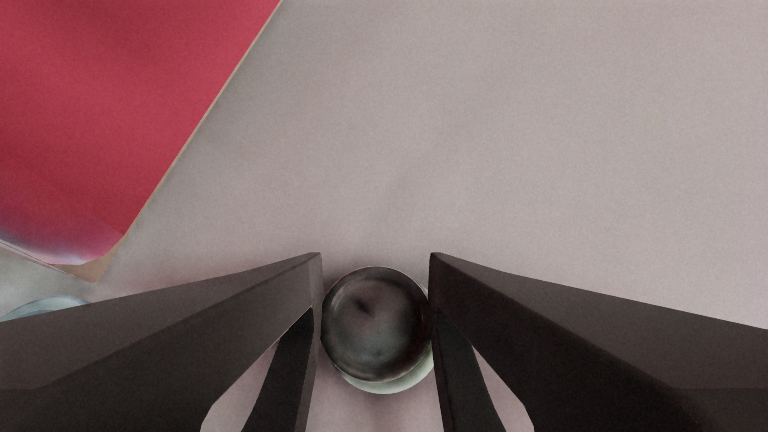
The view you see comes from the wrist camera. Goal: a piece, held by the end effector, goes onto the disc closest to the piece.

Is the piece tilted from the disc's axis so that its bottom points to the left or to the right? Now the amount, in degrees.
1° right
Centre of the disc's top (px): (383, 327)
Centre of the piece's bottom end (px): (375, 322)
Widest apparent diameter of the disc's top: 122 px
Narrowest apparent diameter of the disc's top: 118 px
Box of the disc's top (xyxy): [324, 270, 443, 392]
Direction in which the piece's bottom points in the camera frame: [0.00, 0.47, 0.88]
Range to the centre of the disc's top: 10.4 cm

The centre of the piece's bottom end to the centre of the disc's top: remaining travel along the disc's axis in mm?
Unclear when looking along the axis: probably 0 to 6 mm. A side view would settle it.
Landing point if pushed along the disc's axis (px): (376, 325)
